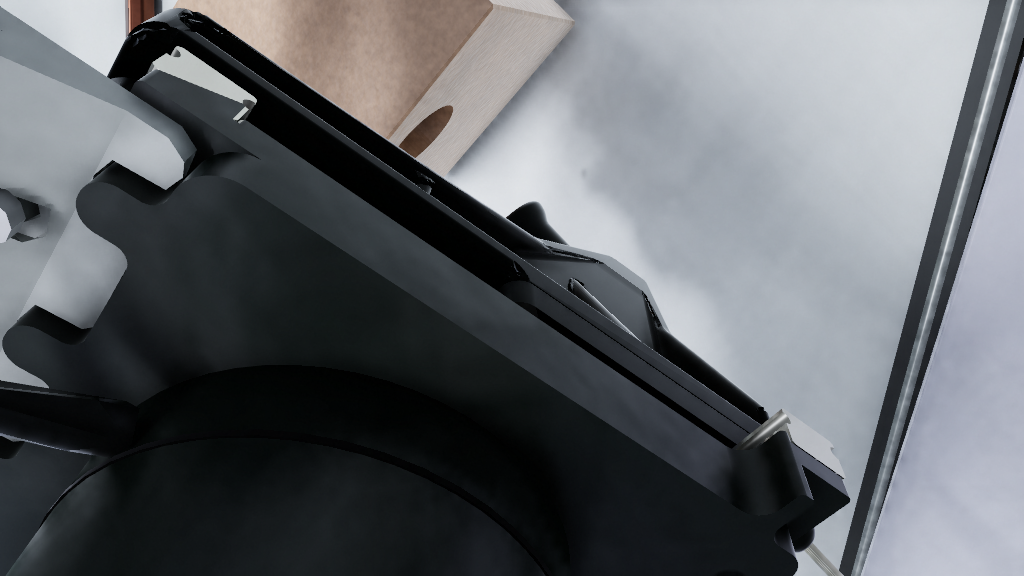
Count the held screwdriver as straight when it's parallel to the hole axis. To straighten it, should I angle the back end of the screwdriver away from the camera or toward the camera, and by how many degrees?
Away from the camera, 4 degrees

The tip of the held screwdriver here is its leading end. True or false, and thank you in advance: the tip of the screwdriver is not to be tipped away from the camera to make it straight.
True

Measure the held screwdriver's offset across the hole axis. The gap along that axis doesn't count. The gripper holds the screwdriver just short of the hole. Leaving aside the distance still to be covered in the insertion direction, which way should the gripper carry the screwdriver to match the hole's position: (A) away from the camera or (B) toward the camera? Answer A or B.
B
